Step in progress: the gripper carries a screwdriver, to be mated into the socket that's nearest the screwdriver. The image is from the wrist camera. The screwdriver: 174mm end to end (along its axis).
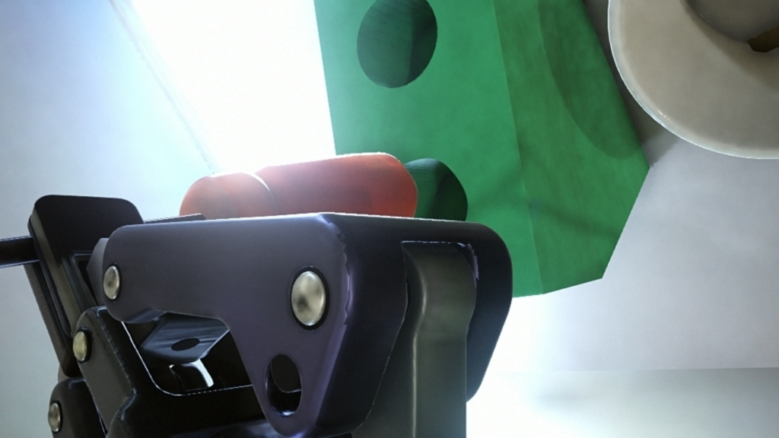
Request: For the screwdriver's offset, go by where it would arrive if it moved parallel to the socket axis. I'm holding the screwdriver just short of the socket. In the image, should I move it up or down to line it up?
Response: down
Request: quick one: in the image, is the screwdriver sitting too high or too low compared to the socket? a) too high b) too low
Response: a
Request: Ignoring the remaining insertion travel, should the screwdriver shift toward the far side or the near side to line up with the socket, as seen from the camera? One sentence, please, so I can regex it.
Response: It should shift toward the near side.
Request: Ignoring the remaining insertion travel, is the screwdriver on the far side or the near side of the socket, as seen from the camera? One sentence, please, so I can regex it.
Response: It is on the far side.
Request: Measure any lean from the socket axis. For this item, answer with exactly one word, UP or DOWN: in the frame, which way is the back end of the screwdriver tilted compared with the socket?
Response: DOWN
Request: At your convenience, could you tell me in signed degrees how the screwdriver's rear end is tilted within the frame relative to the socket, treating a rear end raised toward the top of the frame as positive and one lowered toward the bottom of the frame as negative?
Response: -6°
